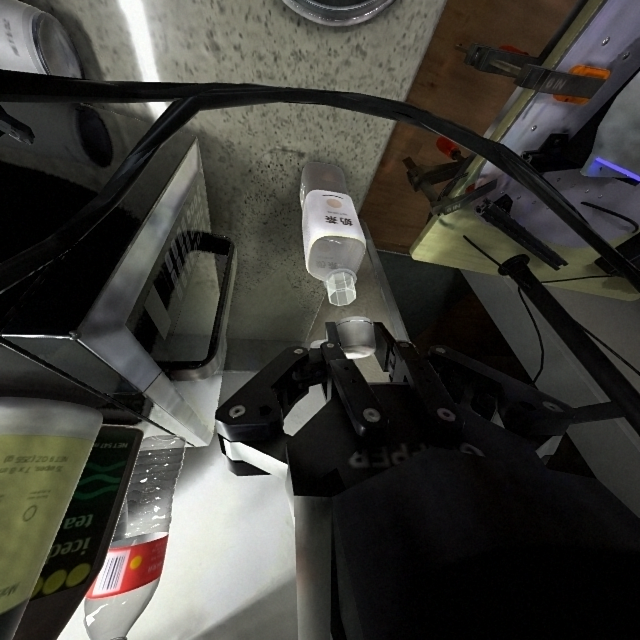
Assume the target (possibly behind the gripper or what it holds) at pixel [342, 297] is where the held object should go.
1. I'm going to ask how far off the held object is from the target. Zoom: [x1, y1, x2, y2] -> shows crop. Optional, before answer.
[270, 230, 410, 370]
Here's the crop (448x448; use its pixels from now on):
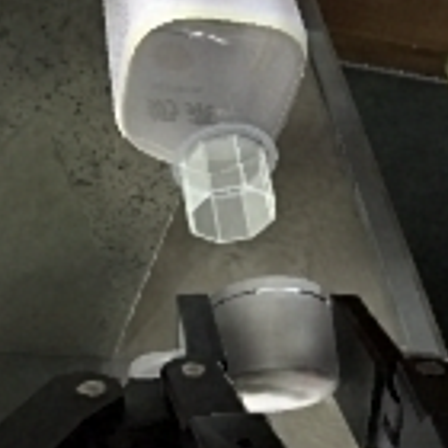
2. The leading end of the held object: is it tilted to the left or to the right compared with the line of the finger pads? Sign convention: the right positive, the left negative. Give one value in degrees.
1
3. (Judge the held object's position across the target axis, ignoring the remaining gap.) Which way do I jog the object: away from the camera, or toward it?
away
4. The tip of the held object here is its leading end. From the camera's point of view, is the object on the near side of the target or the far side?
The near side.
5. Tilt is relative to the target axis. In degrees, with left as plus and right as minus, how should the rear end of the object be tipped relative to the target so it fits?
-6°
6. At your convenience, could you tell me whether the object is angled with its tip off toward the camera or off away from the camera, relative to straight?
Toward
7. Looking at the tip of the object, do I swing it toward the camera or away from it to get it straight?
Away
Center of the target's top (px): (232, 215)
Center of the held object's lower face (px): (265, 304)
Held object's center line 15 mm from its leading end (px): (270, 363)
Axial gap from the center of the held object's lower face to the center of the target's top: 36.4 mm
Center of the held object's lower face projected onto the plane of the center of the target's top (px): (242, 192)
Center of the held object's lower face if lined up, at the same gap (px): (253, 325)
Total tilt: 9°
